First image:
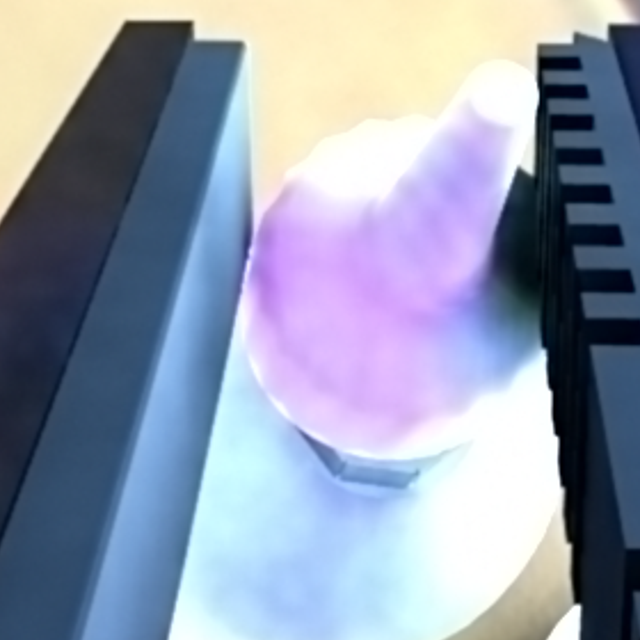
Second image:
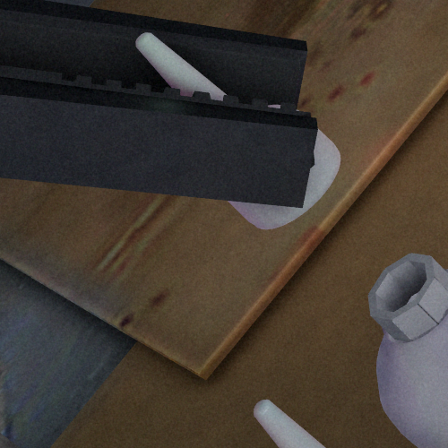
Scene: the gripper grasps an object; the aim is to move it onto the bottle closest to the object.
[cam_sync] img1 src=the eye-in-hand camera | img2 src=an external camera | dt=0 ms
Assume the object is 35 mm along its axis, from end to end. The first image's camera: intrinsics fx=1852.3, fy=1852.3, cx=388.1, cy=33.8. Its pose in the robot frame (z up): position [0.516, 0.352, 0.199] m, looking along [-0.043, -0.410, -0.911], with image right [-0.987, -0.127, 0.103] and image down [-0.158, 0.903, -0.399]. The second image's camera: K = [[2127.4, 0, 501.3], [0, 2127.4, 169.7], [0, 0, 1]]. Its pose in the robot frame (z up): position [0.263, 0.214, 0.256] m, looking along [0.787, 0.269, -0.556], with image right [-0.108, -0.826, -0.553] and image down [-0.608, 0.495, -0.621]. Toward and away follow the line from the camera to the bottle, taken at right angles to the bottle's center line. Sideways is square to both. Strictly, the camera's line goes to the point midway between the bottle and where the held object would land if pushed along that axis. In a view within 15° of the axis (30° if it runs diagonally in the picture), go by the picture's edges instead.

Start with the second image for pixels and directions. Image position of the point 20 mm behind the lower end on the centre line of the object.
x=211, y=103

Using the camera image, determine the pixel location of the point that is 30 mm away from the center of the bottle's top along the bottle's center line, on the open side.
x=279, y=161

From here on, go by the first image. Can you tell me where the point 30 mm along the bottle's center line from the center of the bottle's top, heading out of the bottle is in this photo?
x=449, y=249

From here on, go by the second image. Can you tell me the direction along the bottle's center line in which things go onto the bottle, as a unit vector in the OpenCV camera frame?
[0.55, 0.62, 0.56]

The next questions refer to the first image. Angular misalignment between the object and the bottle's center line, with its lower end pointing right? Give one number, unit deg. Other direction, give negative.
-1

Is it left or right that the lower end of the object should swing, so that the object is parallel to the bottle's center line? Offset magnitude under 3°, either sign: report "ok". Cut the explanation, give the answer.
ok

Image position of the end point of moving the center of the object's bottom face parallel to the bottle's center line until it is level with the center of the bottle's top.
x=351, y=402

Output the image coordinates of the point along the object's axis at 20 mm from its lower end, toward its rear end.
x=437, y=204

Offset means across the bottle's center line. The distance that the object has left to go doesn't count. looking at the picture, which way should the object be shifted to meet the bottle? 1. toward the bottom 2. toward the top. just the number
2

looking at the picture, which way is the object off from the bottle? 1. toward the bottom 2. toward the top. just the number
1

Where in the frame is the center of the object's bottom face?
x=386, y=313

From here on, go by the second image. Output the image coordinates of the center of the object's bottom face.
x=298, y=188

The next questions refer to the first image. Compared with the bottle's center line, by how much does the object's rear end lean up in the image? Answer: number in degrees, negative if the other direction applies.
-1

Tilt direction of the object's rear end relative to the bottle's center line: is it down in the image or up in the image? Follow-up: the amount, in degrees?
1° down

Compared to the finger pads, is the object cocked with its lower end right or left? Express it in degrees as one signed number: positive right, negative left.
-8

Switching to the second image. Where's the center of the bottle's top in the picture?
x=400, y=285

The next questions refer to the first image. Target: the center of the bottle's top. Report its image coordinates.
x=390, y=379

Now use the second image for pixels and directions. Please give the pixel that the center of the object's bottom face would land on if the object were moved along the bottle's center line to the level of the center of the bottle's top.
x=389, y=281
